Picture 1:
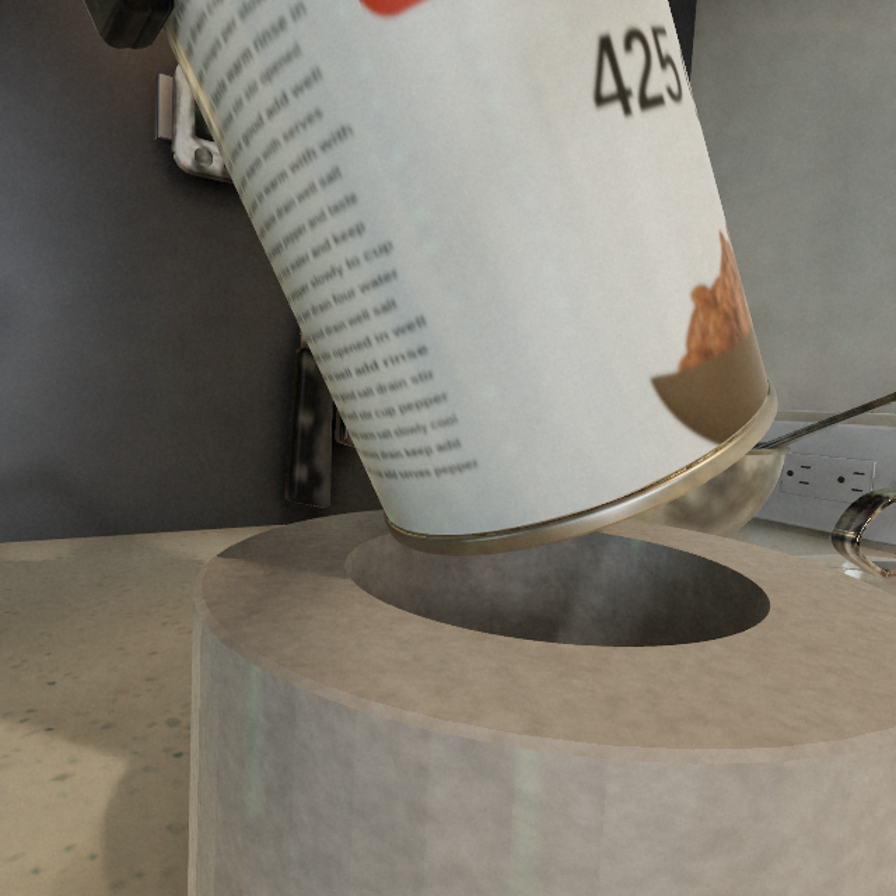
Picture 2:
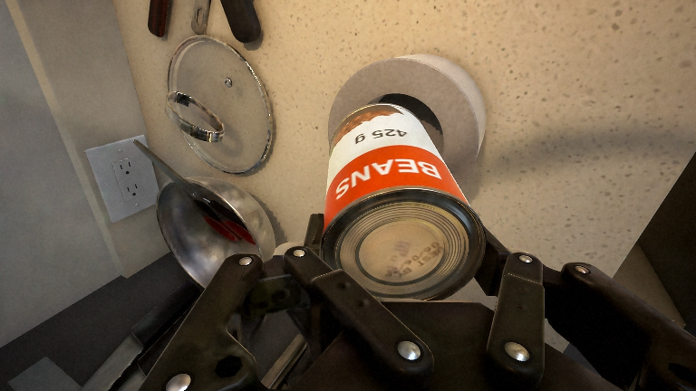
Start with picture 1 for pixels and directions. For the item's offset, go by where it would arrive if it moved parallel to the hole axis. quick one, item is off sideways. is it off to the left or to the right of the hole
to the right

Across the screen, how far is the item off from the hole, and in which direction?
2.2 mm to the right

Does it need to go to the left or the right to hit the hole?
left

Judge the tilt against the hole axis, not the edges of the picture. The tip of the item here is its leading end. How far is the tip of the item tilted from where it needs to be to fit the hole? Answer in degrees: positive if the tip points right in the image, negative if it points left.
+22°

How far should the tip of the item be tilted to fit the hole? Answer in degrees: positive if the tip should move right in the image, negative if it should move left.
-22°

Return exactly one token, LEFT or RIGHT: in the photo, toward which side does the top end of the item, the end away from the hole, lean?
LEFT

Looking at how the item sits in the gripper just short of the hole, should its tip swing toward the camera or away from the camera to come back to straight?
Its tip should swing 16° toward the camera.

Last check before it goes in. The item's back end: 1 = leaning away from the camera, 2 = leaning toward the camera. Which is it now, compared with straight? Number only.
2

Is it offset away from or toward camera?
Away
